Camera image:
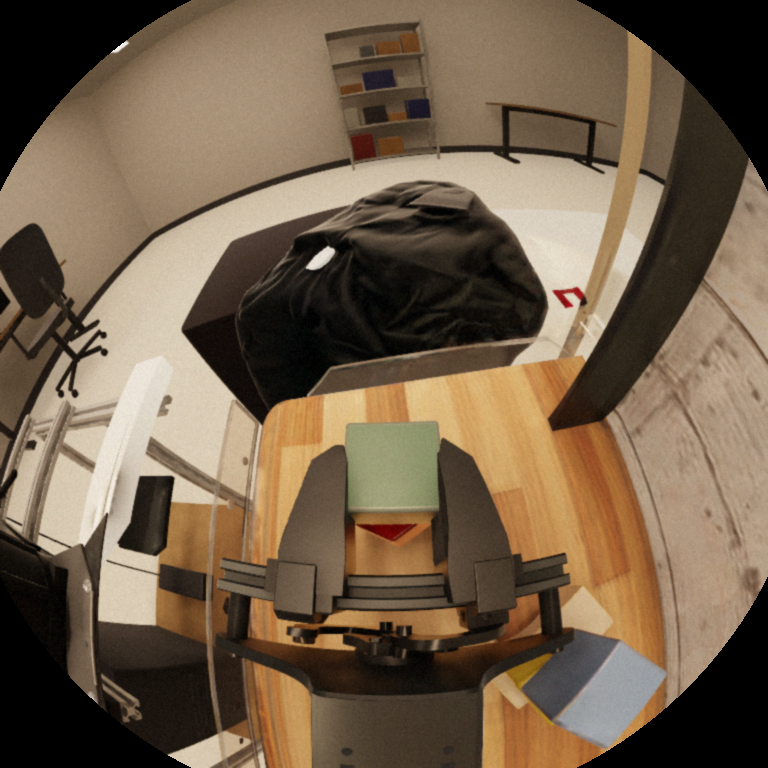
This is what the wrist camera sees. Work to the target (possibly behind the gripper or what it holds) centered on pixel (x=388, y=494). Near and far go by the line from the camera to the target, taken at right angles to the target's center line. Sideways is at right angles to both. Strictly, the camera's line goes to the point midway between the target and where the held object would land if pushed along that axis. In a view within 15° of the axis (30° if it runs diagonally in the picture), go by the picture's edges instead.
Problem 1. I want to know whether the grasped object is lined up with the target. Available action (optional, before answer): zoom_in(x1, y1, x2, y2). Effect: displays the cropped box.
zoom_in(280, 410, 490, 620)
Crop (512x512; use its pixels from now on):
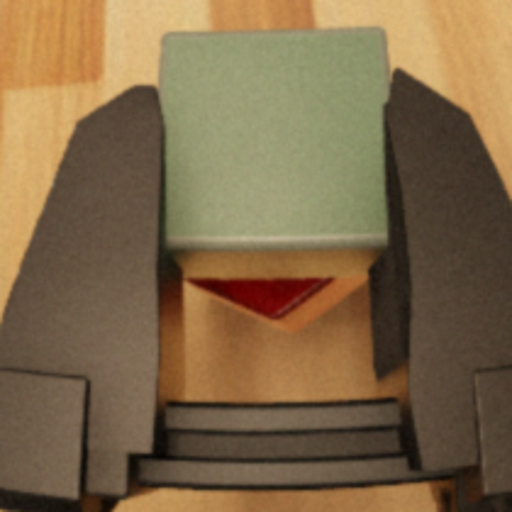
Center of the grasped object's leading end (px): [276, 189]
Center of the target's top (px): [264, 205]
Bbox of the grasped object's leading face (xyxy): [179, 101, 376, 279]
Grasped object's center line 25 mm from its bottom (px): [271, 140]
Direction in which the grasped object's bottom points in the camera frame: [0.06, 0.56, 0.82]
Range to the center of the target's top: 13.5 cm
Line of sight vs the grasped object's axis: 14°
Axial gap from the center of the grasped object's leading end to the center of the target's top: 19.8 mm
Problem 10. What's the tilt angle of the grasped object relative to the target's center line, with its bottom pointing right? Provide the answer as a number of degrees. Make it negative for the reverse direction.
-4
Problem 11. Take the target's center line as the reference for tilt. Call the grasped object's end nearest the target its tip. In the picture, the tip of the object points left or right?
left
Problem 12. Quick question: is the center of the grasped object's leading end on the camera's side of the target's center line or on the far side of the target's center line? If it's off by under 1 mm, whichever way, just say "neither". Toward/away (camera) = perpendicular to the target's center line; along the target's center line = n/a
Camera's side
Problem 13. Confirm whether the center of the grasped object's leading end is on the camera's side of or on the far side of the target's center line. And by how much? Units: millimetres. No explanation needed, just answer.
Camera's side, 4.6 mm
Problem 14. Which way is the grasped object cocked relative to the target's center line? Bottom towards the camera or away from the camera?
Away
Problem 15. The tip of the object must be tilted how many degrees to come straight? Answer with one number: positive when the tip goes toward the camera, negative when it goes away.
+4°
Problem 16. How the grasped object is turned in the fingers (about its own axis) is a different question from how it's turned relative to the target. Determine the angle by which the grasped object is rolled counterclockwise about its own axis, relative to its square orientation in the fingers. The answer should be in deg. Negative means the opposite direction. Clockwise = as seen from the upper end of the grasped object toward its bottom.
0
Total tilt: 6°
